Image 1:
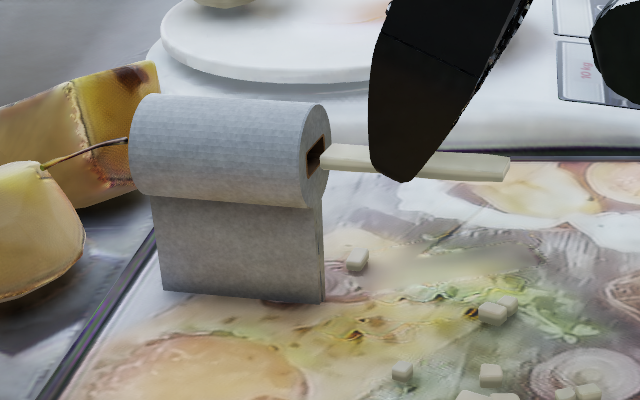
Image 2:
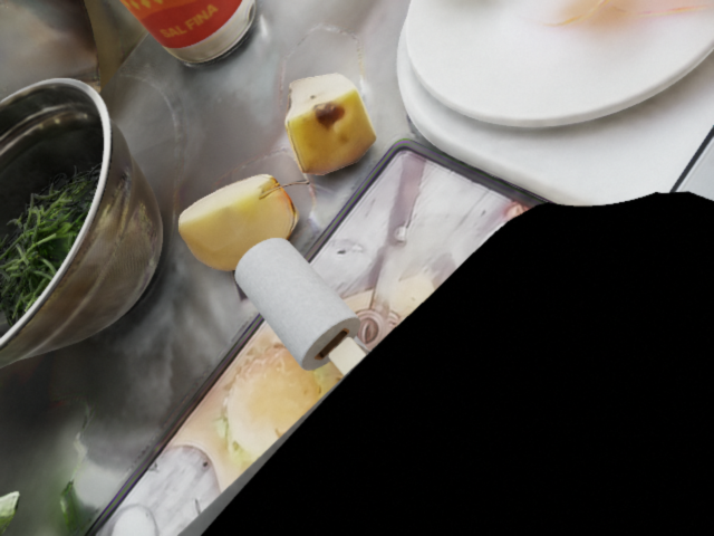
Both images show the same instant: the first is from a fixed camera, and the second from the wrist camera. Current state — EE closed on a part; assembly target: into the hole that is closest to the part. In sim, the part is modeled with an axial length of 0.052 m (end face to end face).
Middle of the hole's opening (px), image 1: (315, 156)
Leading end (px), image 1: (325, 155)
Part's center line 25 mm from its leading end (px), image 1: (410, 162)
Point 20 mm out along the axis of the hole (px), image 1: (384, 161)
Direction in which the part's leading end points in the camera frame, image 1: [-0.95, -0.09, 0.31]
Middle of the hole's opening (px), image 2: (332, 344)
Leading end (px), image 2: (339, 345)
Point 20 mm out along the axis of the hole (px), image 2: (364, 382)
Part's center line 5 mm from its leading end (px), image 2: (346, 355)
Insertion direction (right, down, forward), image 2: [-0.63, -0.63, 0.45]
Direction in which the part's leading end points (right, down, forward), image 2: [-0.63, -0.64, 0.44]
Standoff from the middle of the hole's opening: 2.3 mm
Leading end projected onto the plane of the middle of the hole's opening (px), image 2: (335, 341)
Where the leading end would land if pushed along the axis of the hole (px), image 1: (317, 155)

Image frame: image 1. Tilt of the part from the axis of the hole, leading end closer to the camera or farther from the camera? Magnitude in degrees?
1° farther

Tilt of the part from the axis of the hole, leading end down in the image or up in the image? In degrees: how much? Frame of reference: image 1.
0°

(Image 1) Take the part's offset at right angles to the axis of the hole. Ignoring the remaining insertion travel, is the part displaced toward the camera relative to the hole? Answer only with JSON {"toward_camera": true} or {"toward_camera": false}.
{"toward_camera": false}
